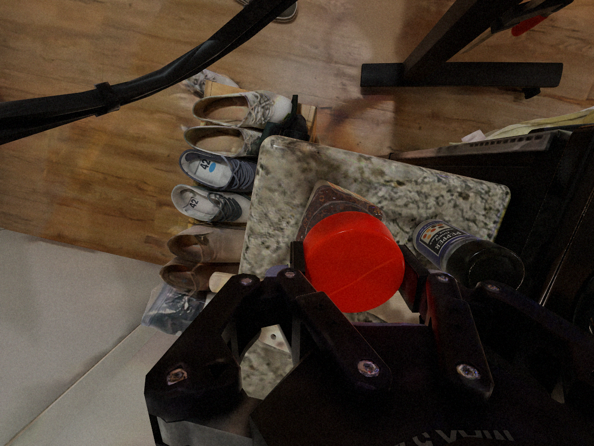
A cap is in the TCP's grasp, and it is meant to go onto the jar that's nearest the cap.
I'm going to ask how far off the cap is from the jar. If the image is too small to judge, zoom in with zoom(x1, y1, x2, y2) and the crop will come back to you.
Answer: zoom(240, 140, 410, 310)
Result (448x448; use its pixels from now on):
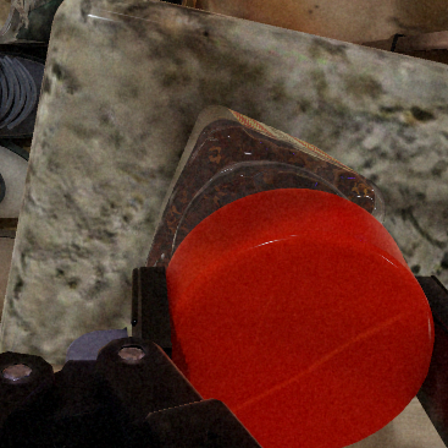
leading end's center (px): (281, 299)
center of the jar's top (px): (275, 279)
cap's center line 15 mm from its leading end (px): (292, 337)
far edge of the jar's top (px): (306, 373)
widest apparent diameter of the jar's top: 211 px
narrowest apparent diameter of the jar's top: 200 px
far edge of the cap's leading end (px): (313, 391)
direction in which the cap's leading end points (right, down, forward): [0.01, -0.43, 0.90]
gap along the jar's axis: 8.4 mm
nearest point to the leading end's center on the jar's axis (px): (278, 290)
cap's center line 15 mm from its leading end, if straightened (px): (289, 321)
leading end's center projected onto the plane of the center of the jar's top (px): (278, 288)
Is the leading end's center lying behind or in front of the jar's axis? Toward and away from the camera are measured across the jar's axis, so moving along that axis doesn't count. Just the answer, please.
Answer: behind
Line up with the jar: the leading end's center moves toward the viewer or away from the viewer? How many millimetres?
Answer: toward, 2.3 mm
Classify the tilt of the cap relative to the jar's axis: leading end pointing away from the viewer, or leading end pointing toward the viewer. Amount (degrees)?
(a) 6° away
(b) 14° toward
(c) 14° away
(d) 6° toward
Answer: b
